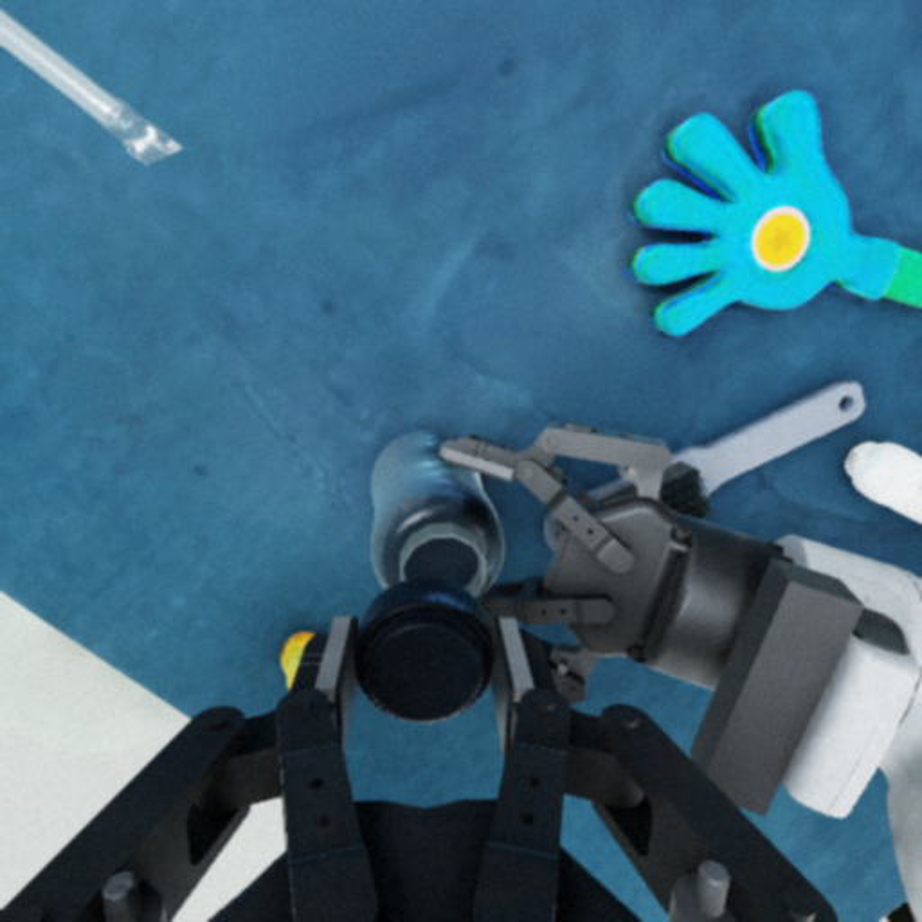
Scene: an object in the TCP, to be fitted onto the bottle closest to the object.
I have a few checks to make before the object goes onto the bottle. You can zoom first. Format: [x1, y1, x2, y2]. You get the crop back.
[220, 450, 540, 770]
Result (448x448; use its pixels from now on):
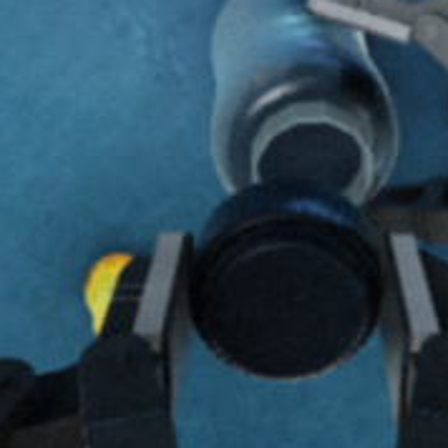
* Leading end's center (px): [286, 259]
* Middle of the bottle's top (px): [312, 173]
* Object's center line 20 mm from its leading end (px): [285, 314]
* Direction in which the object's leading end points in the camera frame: [-0.05, -0.29, 0.96]
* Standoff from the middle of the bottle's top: 56.8 mm
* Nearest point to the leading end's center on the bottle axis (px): [332, 287]
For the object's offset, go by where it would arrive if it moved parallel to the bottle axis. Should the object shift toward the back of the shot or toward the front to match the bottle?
Toward the back
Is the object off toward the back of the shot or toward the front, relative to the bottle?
Toward the front
